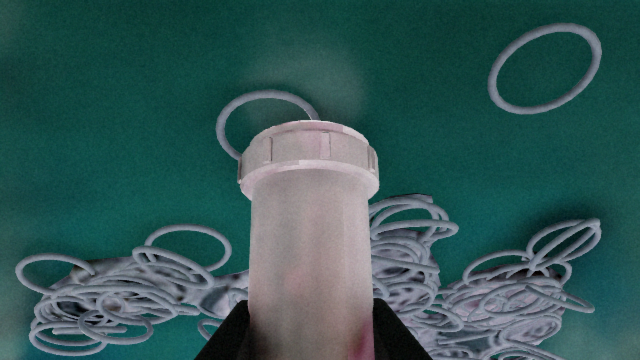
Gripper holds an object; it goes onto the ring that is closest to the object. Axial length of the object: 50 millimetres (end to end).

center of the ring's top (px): (268, 133)
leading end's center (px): (309, 147)
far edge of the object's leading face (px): (310, 171)
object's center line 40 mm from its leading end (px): (310, 333)
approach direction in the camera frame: [-0.08, -0.75, 0.65]
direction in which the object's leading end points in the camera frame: [-0.01, -0.92, 0.38]
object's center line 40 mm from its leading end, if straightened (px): (324, 312)
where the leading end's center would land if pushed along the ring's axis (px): (307, 129)

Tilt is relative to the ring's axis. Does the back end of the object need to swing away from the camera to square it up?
No

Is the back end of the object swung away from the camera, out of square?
Yes

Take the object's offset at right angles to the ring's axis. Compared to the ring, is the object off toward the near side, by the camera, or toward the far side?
Toward the near side, 0.8 mm.

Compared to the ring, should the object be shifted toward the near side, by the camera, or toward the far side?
Toward the far side, 0.8 mm.

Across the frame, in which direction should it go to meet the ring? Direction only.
left

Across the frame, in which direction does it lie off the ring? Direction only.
right
